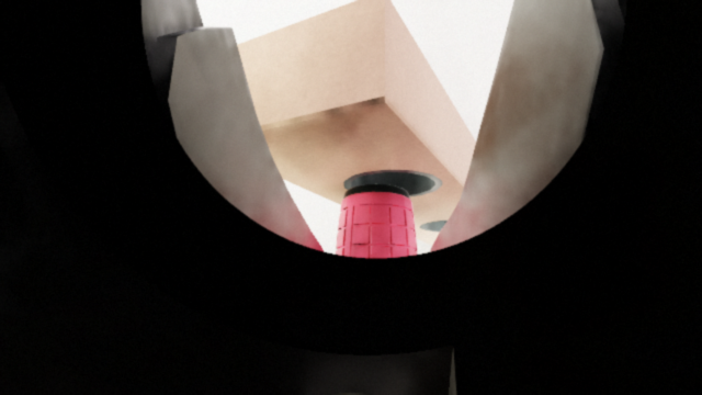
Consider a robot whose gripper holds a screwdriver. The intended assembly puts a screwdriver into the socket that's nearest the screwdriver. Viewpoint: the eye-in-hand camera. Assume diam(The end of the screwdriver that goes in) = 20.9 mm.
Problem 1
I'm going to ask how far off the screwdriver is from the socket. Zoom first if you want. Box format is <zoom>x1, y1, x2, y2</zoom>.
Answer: <zoom>280, 110, 500, 330</zoom>
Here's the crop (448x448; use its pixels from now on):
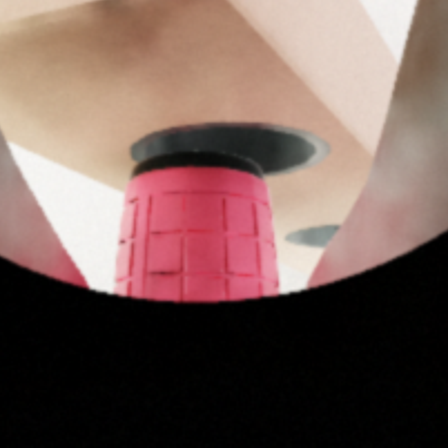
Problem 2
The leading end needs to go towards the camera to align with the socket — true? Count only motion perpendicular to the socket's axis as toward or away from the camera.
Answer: yes
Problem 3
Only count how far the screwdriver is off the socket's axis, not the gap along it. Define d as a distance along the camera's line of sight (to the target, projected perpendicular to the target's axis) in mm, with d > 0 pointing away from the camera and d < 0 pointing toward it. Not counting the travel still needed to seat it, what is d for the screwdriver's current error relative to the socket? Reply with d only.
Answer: 3.0
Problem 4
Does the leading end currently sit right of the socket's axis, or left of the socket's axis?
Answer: left
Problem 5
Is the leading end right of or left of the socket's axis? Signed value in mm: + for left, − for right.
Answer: 4.2
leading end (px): [196, 162]
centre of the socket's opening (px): [228, 153]
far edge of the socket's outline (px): [227, 176]
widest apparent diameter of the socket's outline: 172 px
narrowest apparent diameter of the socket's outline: 49 px
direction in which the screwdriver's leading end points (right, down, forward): [0.02, -0.96, 0.28]
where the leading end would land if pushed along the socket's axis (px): [196, 160]
